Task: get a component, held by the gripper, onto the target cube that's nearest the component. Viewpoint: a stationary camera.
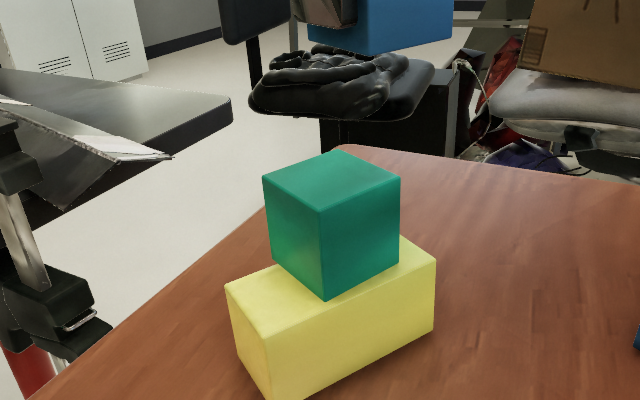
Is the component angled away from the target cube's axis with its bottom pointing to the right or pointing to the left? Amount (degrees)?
0 degrees
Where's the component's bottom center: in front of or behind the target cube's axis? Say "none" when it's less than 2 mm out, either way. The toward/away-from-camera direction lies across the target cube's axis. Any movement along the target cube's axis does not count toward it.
behind
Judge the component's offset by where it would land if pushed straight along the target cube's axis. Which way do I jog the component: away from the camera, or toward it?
toward
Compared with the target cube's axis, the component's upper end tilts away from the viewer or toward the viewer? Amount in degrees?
0 degrees
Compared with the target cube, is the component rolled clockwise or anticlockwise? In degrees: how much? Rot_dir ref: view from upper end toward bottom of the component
clockwise, 5 degrees
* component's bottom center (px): [377, 39]
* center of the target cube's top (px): [329, 175]
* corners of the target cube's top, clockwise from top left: [259, 174], [338, 147], [402, 175], [318, 211]
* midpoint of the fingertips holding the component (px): [373, 14]
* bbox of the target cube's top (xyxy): [259, 147, 402, 211]
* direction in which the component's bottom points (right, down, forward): [0.07, 0.87, 0.49]
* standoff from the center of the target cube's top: 33.1 mm
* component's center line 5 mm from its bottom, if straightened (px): [377, 21]
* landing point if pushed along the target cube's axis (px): [377, 147]
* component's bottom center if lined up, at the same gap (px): [323, 57]
